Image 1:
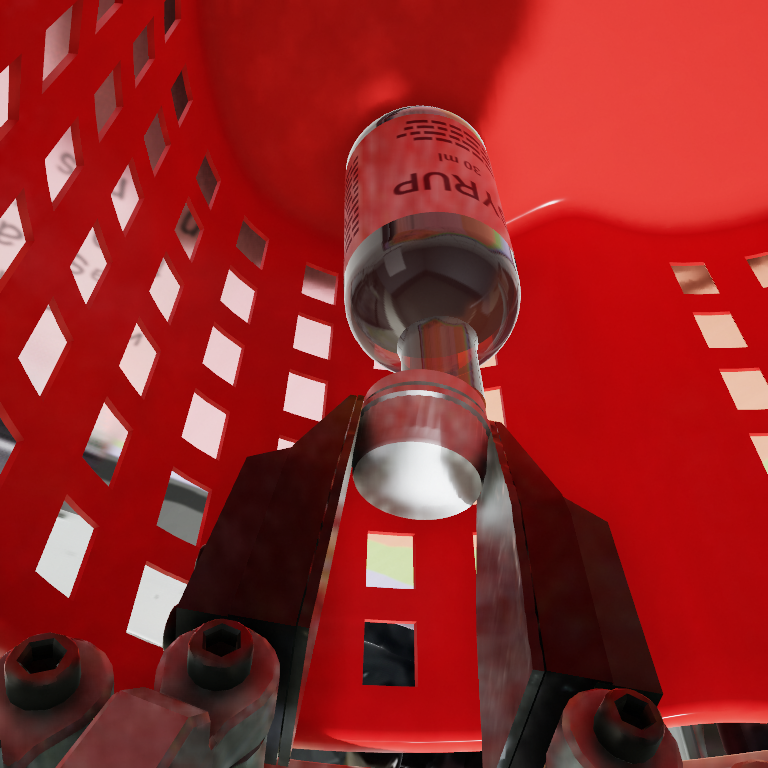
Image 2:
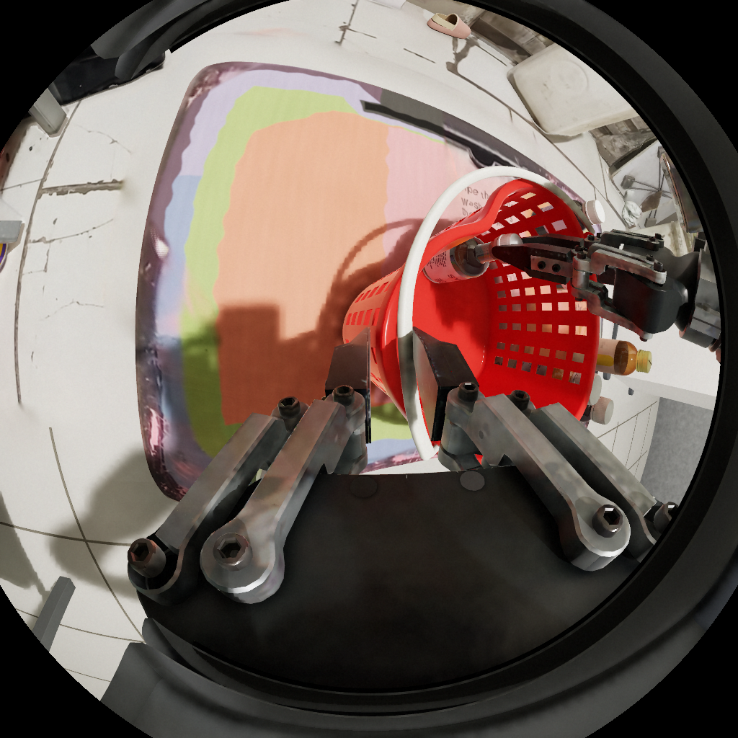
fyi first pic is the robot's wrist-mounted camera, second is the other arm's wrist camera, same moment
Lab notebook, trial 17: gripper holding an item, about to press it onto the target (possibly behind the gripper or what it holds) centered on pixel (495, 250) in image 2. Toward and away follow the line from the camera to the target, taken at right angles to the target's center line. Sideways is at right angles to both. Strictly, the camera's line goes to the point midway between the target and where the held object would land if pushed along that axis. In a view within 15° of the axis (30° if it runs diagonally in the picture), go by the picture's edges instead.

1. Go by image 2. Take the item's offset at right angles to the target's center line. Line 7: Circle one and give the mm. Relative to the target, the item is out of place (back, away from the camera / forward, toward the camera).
Back, away from the camera, 4 mm

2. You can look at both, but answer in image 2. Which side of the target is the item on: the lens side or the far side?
the far side

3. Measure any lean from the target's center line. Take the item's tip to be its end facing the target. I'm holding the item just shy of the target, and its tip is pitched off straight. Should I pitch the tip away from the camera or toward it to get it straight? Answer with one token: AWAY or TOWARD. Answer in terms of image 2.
AWAY

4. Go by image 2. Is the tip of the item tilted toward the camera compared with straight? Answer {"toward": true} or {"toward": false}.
{"toward": true}

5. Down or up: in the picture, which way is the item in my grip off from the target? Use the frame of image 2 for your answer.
down

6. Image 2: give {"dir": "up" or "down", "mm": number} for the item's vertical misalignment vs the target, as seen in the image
{"dir": "down", "mm": 1}

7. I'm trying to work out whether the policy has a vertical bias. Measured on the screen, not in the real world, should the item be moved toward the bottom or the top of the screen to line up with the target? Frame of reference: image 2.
Top
